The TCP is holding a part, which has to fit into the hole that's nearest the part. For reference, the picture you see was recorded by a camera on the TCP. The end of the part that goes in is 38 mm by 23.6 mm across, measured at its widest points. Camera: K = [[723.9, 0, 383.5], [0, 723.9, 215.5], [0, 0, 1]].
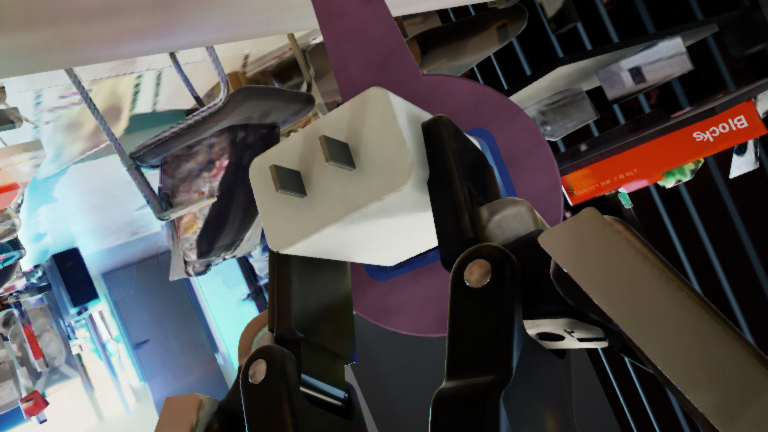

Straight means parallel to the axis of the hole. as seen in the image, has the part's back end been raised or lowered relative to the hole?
it's been raised.

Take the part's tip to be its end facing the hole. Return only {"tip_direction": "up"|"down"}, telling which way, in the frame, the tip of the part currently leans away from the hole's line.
{"tip_direction": "down"}

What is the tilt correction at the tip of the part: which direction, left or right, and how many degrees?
Left, 24°

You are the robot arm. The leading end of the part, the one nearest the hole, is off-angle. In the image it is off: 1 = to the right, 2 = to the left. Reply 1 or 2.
1

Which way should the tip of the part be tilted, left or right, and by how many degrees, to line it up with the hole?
Left, 24 degrees
